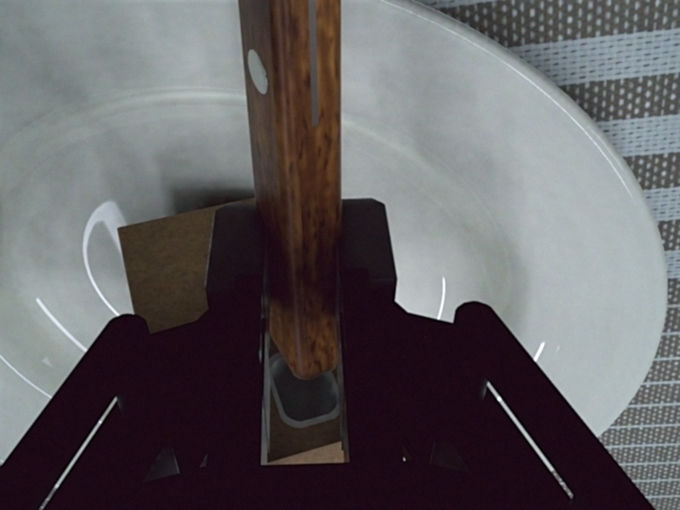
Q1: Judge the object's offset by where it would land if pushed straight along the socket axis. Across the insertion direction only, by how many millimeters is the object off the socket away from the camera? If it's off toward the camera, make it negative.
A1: -2.0 mm
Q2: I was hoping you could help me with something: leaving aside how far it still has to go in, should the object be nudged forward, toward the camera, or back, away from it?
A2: back
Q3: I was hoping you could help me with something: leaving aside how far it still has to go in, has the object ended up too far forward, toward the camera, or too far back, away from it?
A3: forward
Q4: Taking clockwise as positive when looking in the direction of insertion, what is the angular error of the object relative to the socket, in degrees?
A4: -10°
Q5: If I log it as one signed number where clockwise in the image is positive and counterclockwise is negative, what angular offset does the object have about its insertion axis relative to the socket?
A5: -10°
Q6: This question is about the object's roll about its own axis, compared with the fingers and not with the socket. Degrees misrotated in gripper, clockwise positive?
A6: -25°
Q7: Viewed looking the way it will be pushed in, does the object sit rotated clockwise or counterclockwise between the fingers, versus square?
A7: counterclockwise
